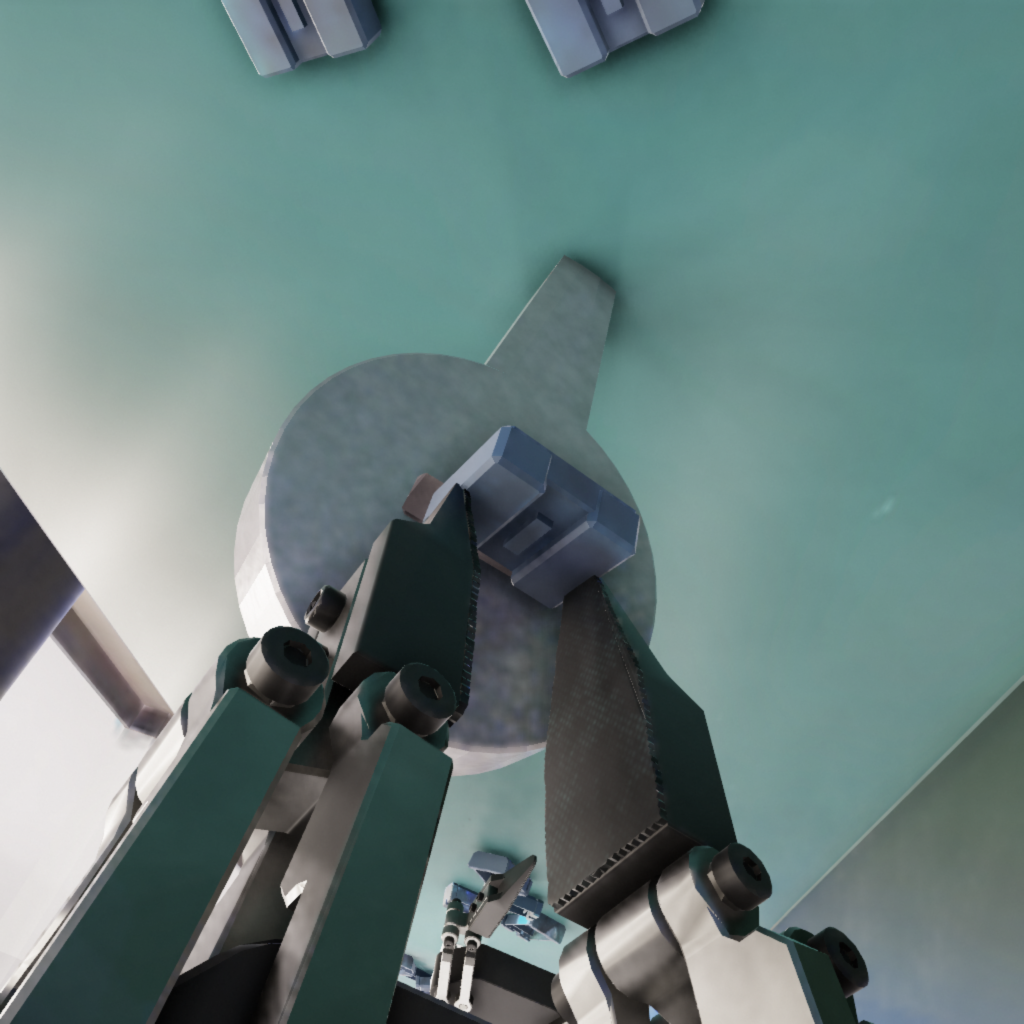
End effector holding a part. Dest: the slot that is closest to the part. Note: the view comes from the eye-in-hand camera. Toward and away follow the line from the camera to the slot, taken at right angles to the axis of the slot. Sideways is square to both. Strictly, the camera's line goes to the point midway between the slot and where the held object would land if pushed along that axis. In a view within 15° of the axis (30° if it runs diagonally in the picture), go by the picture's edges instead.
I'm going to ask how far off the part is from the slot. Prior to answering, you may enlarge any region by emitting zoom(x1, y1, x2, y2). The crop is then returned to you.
zoom(350, 350, 690, 690)
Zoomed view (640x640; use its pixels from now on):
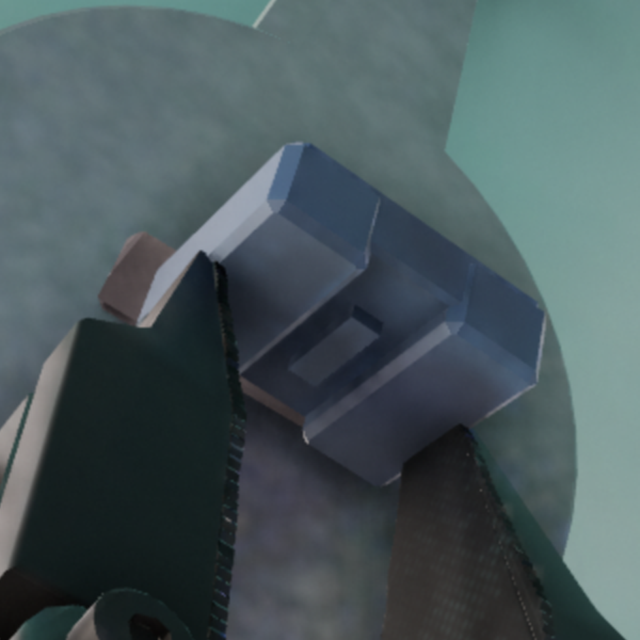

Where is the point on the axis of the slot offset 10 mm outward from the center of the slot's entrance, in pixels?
(291, 298)

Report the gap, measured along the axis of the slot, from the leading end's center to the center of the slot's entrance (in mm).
3.0

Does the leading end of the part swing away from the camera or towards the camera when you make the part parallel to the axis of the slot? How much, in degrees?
9° away

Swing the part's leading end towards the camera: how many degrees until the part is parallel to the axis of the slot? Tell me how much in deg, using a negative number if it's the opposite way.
-9

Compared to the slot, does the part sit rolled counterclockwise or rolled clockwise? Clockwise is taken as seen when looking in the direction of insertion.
Counterclockwise

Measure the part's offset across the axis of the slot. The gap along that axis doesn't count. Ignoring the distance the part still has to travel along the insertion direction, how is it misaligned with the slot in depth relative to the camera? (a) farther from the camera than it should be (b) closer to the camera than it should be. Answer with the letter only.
b

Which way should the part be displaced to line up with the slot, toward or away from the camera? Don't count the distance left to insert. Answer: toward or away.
away

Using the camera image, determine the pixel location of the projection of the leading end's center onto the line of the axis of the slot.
(259, 329)

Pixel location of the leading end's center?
(268, 380)

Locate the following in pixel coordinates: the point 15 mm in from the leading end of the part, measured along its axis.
(360, 306)

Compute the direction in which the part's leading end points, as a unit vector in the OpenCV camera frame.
[-0.57, 0.48, 0.67]

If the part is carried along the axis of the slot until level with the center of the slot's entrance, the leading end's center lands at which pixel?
(254, 393)

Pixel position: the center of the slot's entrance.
(245, 342)

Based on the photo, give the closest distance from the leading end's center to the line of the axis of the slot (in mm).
5.5
